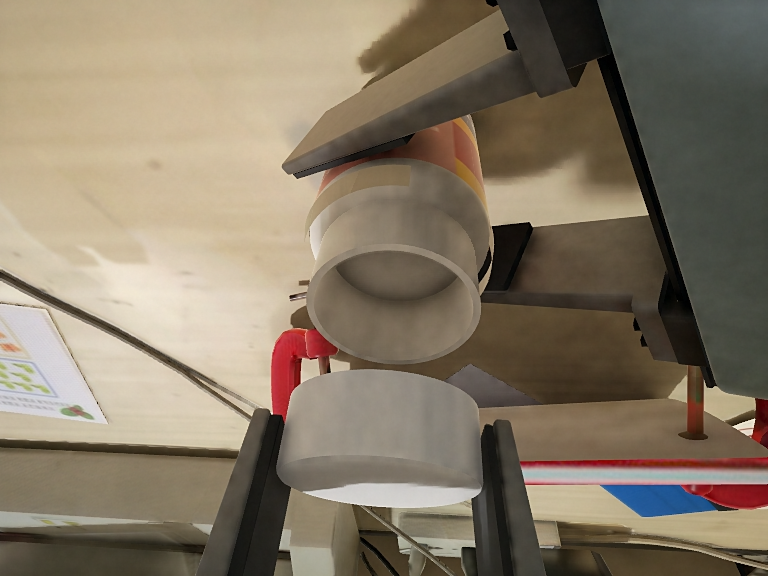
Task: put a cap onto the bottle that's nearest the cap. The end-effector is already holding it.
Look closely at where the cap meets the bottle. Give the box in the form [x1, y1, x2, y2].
[190, 180, 560, 550]
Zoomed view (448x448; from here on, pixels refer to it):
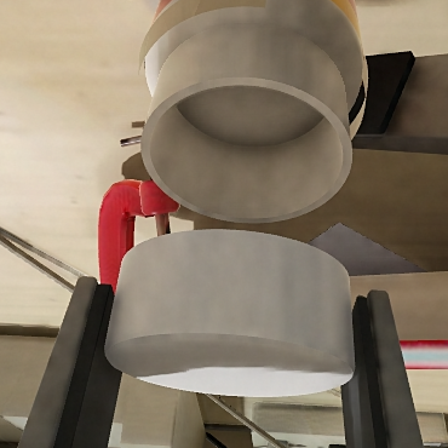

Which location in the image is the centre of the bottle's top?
(245, 160)

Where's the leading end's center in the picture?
(234, 280)

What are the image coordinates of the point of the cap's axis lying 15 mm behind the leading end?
(229, 347)

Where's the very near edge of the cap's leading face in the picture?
(238, 229)

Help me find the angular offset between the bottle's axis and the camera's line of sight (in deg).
47°

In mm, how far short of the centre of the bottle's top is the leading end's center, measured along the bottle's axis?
15.1 mm

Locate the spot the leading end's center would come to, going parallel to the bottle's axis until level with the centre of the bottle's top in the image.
(238, 227)

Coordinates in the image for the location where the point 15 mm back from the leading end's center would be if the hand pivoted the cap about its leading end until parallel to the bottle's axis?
(229, 343)

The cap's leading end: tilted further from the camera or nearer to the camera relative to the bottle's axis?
nearer

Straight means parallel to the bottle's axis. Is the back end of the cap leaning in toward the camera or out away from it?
away

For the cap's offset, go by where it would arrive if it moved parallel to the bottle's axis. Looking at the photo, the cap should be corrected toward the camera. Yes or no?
Yes

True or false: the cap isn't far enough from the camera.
False
